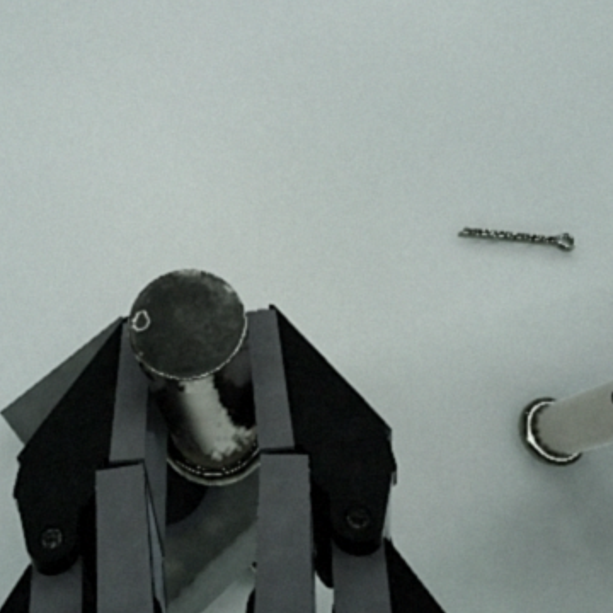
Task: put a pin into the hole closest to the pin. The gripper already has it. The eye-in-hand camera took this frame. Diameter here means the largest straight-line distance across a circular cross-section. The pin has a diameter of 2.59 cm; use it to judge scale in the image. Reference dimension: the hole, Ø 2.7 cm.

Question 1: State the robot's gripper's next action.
Tilt the pin's back end 4 degrees away from the camera, pivoting on its leading end. Shift the pin 16.6 mm left and 6.2 mm away from the camera. Then push it straight in.
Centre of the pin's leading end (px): [215, 428]
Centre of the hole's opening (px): [159, 473]
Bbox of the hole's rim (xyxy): [109, 423, 209, 526]
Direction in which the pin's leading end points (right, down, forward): [0.11, 0.51, 0.85]
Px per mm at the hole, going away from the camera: 3.8
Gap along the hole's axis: 33.4 mm
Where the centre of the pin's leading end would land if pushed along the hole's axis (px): [226, 472]
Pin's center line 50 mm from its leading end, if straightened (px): [192, 334]
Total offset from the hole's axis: 17.7 mm
